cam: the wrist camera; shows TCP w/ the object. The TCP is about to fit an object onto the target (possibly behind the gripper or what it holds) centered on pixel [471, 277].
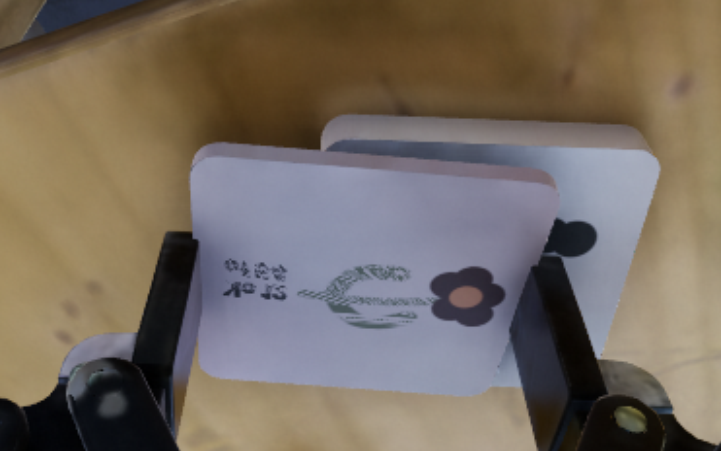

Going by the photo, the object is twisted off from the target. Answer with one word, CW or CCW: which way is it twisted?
CW
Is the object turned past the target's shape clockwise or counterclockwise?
clockwise
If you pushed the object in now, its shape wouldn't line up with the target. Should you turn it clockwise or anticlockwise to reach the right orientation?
Turn it anticlockwise.
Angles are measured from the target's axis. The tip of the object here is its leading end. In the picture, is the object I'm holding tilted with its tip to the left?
No
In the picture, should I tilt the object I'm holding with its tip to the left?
Yes
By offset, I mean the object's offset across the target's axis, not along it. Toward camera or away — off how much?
9.8 mm toward the camera.
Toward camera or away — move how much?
9.8 mm away from the camera.
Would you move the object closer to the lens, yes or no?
No
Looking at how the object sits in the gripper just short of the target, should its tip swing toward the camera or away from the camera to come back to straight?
Its tip should swing 8° away from the camera.
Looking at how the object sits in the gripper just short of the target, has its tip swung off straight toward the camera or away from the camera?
Its tip has swung 8° toward the camera.
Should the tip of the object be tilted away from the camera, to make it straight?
Yes
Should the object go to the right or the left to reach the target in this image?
The right
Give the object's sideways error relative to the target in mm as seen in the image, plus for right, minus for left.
-24.4 mm
